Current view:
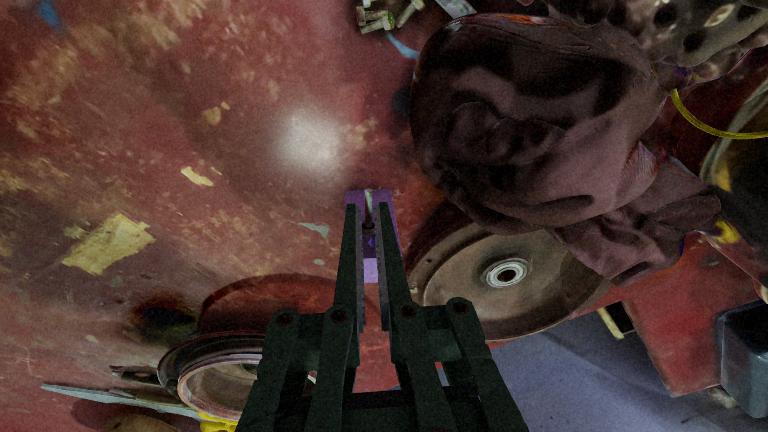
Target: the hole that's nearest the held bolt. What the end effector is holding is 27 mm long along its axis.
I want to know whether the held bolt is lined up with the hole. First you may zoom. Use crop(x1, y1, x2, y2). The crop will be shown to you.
crop(310, 160, 440, 290)
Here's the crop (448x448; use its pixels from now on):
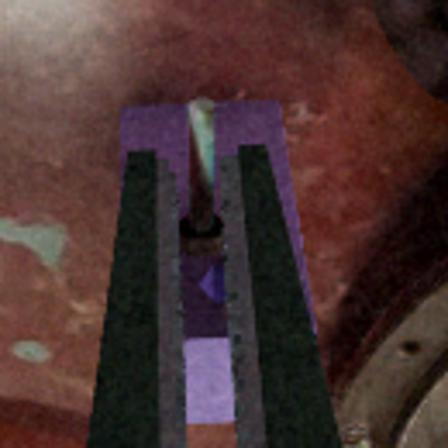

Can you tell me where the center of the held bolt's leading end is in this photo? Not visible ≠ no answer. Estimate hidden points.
[201, 244]

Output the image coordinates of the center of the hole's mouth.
[227, 283]

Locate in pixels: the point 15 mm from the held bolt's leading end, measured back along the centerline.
[198, 168]

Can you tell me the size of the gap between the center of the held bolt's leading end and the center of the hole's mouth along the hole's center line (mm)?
15

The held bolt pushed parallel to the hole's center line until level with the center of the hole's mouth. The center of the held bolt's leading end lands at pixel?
[202, 307]

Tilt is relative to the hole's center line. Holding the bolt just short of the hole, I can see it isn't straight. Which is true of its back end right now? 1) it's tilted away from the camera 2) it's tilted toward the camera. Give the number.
1

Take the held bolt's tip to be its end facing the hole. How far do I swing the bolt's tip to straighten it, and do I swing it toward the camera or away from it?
7°, away from the camera

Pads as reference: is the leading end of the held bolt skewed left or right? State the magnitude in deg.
1° left

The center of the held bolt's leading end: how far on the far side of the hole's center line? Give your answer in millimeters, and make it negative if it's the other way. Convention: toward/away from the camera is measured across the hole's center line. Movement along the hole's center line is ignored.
-6

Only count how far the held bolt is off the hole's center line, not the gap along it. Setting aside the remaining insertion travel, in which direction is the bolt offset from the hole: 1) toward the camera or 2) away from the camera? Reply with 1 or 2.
1
